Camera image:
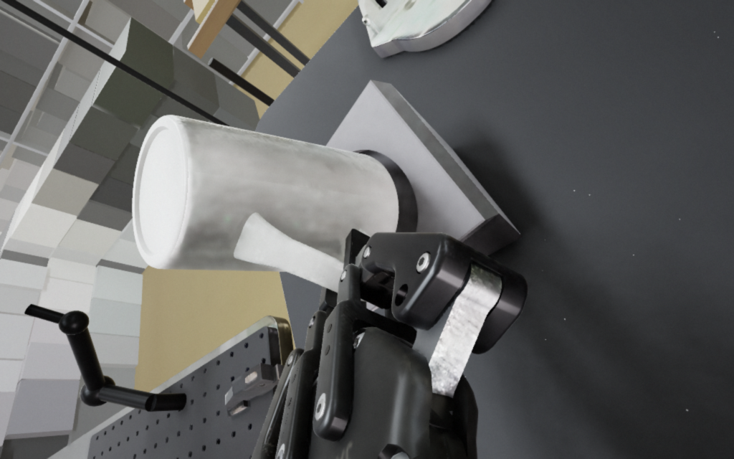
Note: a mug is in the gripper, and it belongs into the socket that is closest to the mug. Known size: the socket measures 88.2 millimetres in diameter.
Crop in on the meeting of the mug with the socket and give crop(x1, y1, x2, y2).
crop(120, 39, 540, 459)
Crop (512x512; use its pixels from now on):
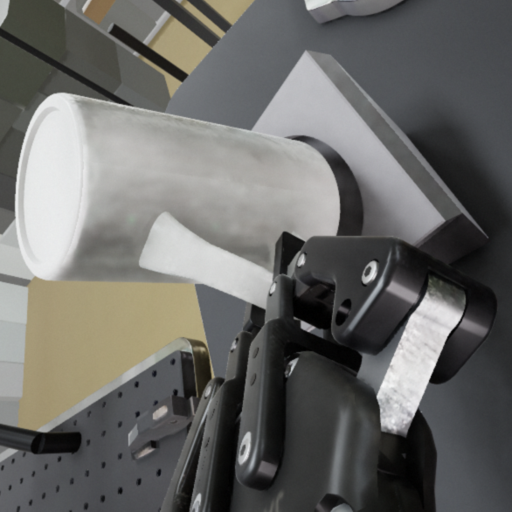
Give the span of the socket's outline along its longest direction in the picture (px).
145 px
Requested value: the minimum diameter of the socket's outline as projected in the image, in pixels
112 px
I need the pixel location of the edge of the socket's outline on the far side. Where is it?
[251, 221]
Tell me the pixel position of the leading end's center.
[283, 212]
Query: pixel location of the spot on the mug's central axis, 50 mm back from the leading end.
[212, 204]
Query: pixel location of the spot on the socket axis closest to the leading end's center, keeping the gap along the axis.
[282, 213]
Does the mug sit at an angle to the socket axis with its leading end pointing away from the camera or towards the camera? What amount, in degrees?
Towards, 1 deg
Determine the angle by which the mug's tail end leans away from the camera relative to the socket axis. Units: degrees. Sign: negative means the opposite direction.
1
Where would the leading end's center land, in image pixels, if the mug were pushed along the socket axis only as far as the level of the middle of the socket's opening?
[300, 208]
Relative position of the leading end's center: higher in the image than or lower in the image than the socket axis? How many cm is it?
Higher, 0.01 cm
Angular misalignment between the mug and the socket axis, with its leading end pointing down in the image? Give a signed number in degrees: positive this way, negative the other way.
14
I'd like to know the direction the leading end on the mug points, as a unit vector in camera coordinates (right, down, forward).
[0.67, 0.05, 0.74]
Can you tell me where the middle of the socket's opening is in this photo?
[300, 208]
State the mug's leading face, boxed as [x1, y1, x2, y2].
[236, 140, 341, 285]
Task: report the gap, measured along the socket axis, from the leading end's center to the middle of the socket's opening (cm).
1.65 cm
